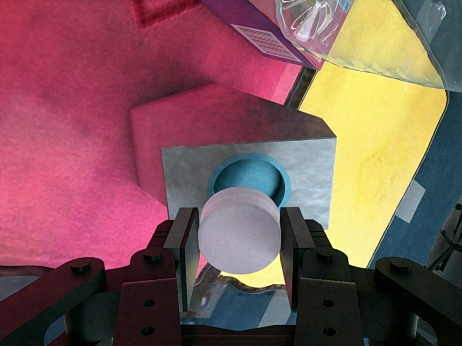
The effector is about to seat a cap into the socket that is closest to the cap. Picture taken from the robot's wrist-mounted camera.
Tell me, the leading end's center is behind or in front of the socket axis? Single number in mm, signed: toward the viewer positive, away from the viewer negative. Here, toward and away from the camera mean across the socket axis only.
2.0
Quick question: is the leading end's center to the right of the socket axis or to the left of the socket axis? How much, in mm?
left, 6.2 mm
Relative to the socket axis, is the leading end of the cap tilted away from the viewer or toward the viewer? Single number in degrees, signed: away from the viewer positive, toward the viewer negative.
1
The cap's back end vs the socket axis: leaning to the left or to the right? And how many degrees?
left, 6°
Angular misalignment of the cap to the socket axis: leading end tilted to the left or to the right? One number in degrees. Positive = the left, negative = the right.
-6
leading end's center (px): [240, 221]
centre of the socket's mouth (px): [249, 191]
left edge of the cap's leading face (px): [201, 225]
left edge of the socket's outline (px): [213, 197]
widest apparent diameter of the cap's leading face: 79 px
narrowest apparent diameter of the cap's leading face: 67 px
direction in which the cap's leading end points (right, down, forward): [0.05, -0.45, 0.89]
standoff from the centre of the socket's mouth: 26.6 mm
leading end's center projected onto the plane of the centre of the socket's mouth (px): [235, 189]
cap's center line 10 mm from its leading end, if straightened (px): [242, 235]
